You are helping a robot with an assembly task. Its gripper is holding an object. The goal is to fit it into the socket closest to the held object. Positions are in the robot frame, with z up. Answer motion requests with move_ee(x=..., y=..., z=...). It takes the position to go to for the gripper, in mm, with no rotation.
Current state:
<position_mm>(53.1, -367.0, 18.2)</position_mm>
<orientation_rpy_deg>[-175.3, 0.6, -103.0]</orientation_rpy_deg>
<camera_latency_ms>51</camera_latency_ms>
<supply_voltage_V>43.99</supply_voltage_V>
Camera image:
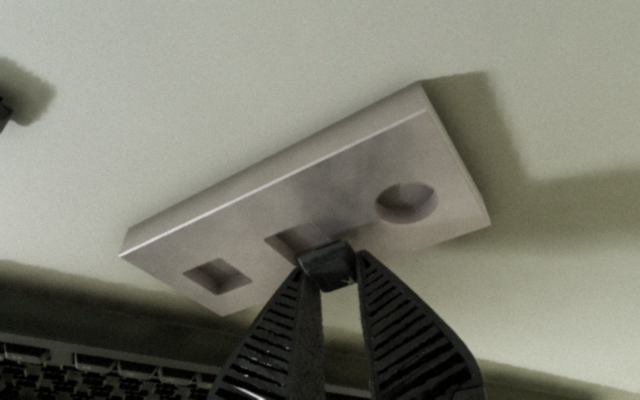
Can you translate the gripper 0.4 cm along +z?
move_ee(x=53.1, y=-367.0, z=22.2)

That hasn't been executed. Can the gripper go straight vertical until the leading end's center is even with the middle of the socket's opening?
move_ee(x=53.1, y=-367.0, z=15.1)
